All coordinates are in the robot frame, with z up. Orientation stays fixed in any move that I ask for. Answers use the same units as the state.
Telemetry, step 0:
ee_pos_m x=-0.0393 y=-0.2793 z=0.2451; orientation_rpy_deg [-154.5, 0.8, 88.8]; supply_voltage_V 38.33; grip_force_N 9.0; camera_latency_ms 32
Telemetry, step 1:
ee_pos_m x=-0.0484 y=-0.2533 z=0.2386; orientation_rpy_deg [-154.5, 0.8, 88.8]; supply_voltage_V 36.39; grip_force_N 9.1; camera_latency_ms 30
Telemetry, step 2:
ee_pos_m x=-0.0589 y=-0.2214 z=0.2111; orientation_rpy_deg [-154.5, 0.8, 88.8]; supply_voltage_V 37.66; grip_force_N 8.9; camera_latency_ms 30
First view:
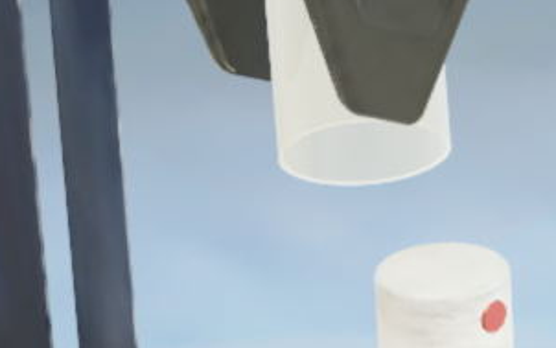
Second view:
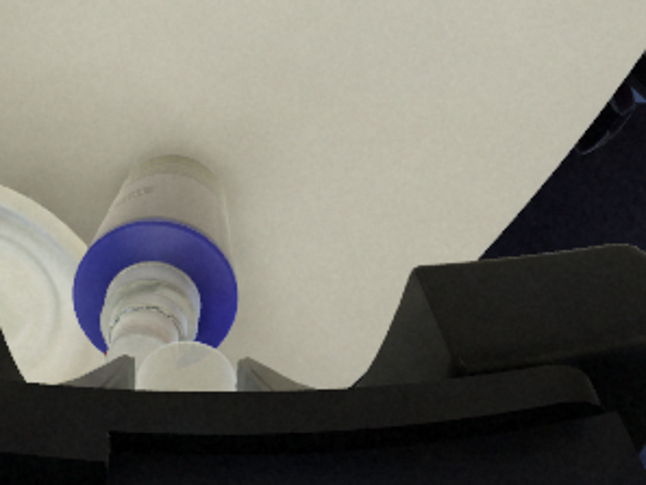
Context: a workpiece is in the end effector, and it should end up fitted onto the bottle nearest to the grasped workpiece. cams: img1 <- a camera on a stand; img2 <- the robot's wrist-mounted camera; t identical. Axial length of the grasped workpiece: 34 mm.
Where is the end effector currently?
x=-0.0589 y=-0.2214 z=0.2111
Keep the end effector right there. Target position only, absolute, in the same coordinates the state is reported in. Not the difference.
x=-0.0589 y=-0.2214 z=0.2111
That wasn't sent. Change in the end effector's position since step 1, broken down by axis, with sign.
x=-0.0105 y=0.0319 z=-0.0275
